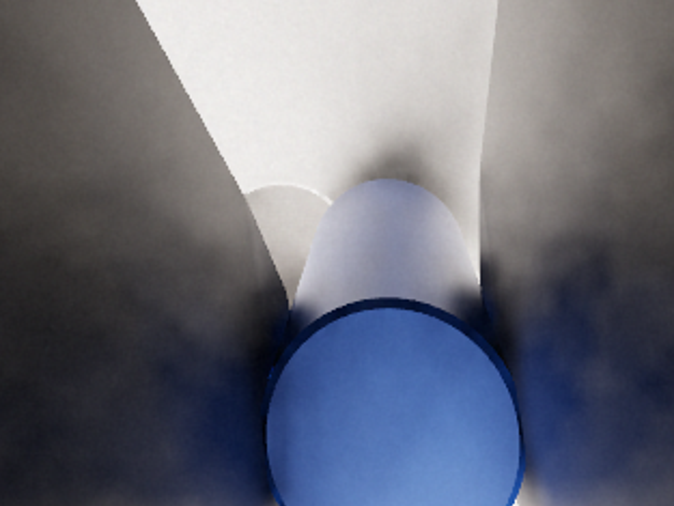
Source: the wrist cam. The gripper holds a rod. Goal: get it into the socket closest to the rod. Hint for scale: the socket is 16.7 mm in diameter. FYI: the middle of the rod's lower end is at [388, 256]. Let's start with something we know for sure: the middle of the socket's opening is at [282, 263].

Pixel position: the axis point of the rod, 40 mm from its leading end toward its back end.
[390, 384]
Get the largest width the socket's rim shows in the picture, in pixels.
163 px
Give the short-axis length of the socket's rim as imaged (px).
154 px
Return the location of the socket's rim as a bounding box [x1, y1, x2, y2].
[204, 183, 359, 347]
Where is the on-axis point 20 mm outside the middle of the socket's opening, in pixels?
[284, 279]
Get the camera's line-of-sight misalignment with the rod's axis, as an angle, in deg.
12 degrees
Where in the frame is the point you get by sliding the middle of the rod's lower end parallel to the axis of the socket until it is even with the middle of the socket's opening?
[385, 254]
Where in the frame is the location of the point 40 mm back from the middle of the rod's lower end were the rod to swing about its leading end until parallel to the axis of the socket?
[450, 292]
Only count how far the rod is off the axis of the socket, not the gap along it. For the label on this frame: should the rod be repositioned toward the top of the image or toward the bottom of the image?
Bottom
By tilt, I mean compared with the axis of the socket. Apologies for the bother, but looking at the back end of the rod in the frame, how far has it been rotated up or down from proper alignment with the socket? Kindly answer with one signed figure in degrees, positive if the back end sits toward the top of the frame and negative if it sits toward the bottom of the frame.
-9°
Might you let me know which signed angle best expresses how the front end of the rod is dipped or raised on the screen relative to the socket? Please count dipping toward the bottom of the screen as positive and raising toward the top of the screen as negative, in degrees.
-9°
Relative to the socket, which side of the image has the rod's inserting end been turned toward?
Right
